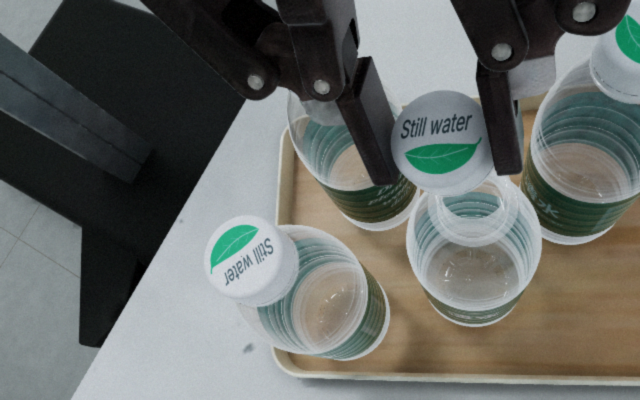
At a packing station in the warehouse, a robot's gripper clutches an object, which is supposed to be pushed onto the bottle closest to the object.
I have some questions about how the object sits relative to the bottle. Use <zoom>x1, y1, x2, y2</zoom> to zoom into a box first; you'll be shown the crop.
<zoom>340, 70, 560, 290</zoom>
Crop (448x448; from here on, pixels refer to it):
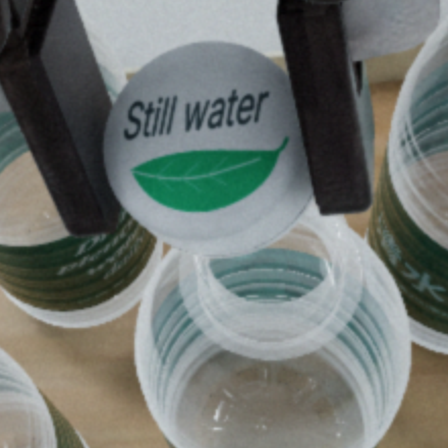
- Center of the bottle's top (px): (269, 241)
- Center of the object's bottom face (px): (222, 160)
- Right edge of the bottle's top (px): (350, 237)
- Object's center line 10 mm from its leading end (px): (208, 147)
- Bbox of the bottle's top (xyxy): [191, 170, 350, 314]
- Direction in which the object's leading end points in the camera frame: [0.43, 0.13, 0.89]
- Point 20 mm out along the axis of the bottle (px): (269, 197)
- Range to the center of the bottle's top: 19.0 cm
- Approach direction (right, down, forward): [0.26, 0.31, 0.91]
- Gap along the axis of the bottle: 8 mm
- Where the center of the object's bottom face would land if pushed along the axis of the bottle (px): (224, 179)

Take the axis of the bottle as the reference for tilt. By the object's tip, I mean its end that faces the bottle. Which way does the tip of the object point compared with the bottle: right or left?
Right

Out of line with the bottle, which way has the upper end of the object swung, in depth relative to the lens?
Toward the lens

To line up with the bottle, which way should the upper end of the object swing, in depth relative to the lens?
Away from the lens

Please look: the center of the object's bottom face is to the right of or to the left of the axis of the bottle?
Left

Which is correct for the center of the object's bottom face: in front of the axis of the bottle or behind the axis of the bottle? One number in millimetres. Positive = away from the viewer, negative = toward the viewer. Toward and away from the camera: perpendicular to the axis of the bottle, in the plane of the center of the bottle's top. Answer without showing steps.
12

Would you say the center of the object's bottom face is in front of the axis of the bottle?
No
